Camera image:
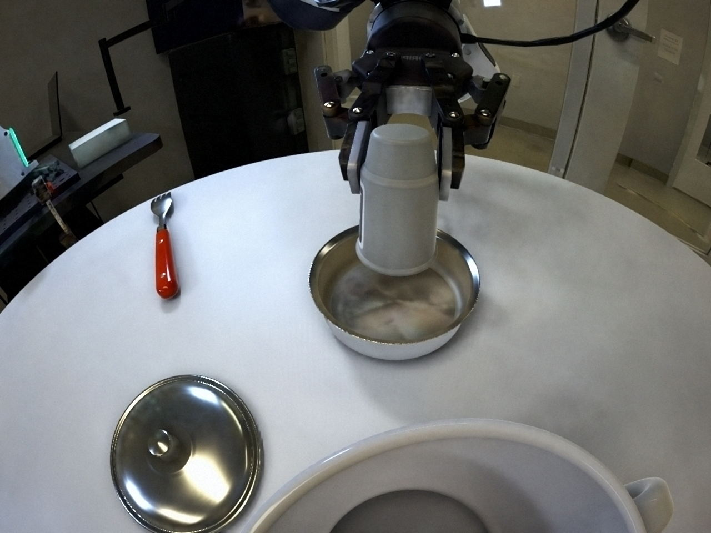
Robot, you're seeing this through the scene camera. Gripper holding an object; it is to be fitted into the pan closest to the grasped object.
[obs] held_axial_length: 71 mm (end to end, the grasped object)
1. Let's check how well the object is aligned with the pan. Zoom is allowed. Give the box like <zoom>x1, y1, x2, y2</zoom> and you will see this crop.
<zoom>240, 133, 640, 533</zoom>
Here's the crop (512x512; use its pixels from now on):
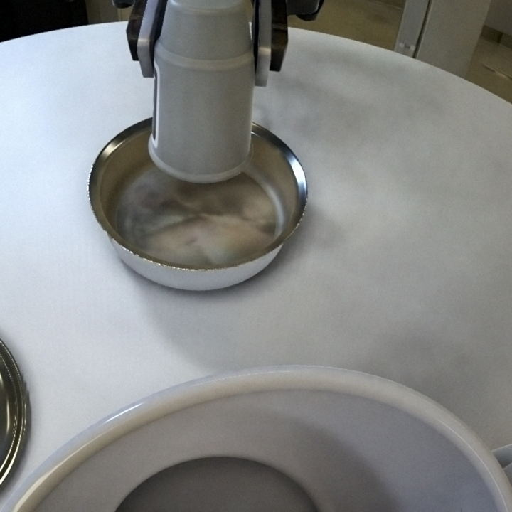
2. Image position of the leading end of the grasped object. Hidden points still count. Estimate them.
(200, 149)
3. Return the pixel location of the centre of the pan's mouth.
(198, 175)
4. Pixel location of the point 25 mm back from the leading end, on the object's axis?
(203, 102)
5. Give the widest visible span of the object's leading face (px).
102
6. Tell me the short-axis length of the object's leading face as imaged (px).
65
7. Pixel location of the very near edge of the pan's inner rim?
(193, 267)
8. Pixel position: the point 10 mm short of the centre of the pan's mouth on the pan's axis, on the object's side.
(199, 159)
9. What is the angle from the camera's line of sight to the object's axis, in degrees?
51
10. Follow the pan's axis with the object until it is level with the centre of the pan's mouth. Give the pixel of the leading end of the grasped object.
(200, 163)
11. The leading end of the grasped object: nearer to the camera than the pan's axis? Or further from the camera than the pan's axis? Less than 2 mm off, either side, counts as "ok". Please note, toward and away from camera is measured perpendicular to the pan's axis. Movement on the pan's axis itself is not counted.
Further
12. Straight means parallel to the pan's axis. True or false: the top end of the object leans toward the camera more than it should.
False
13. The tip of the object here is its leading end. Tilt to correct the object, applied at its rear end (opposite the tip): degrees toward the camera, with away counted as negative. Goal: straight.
2°
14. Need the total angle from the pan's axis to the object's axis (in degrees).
2
